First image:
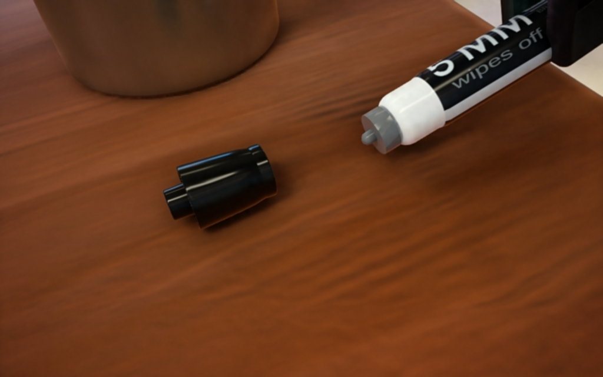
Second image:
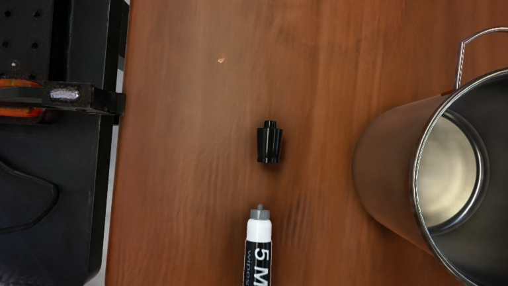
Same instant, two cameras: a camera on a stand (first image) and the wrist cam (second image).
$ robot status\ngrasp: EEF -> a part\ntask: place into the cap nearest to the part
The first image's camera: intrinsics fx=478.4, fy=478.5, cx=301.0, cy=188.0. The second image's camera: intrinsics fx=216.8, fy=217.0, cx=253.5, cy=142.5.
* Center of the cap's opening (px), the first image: [266, 169]
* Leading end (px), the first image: [362, 141]
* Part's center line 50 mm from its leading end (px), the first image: [502, 57]
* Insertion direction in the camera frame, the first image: [-0.90, 0.35, -0.24]
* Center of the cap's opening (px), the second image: [267, 162]
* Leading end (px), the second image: [260, 204]
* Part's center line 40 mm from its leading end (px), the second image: [257, 268]
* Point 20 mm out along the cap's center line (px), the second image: [265, 191]
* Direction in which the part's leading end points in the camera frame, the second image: [0.05, -0.97, 0.24]
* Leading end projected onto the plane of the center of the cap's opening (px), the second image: [263, 162]
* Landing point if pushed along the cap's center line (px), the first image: [270, 176]
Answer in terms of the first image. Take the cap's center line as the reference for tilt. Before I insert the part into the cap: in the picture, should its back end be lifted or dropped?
Dropped
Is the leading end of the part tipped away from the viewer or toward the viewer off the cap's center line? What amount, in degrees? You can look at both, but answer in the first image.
Away, 9 deg
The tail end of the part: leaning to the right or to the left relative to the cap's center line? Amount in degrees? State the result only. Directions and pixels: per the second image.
Right, 1 deg
